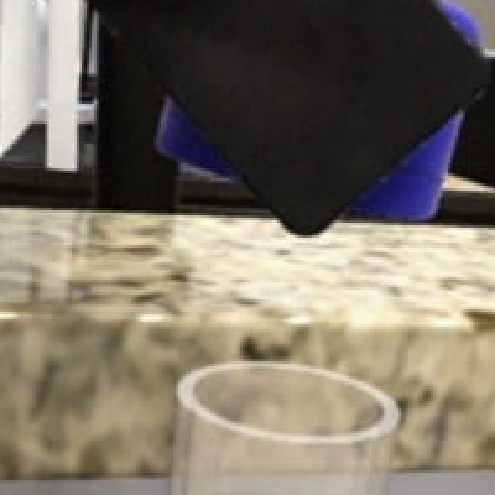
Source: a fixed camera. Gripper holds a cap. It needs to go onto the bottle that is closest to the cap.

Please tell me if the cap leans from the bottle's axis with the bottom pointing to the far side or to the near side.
Near side

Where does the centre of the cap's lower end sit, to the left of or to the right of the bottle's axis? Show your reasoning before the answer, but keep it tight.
Bottom at (293, 180), bottle at (287, 398)
Gap along the axis ≈ 24.3 mm
Pushed straight on, it lands at (267, 395)
Its miss has a component of 20.1 px left
Scale that way ≈ 8.87 px/mm
Offset = 20.1 / 8.87 = 2.3 mm
So: Left

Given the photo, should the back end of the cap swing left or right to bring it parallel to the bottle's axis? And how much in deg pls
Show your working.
Bottom at (293, 180)
10 mm back along its center line: (319, 84)
If it were straight, that would be at (305, 82)
The difference has a component of 13.8 px right
At about 9.83 px/mm, that's 13.8 / 9.83 = 1.4 mm
Its back end leans asin(1.4 / 10) = 8° that way, so its bottom points left
So: Left, 8°

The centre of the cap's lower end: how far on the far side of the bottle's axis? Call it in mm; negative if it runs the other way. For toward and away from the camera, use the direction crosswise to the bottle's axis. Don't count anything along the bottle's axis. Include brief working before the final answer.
Bottom at (293, 180), bottle at (287, 398)
Gap along the axis ≈ 24.3 mm
Pushed straight on, it lands at (267, 395)
Its miss has a component of 0.2 px to the far side
Scale that way ≈ 3.02 px/mm
Offset = 0.2 / 3.02 = 0.1 mm
So: 0.1

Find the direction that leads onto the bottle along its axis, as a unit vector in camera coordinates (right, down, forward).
[-0.09, 0.94, 0.34]

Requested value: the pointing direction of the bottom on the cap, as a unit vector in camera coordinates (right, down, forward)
[-0.23, 0.92, 0.31]

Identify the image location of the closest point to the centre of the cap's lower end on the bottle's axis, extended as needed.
(315, 182)
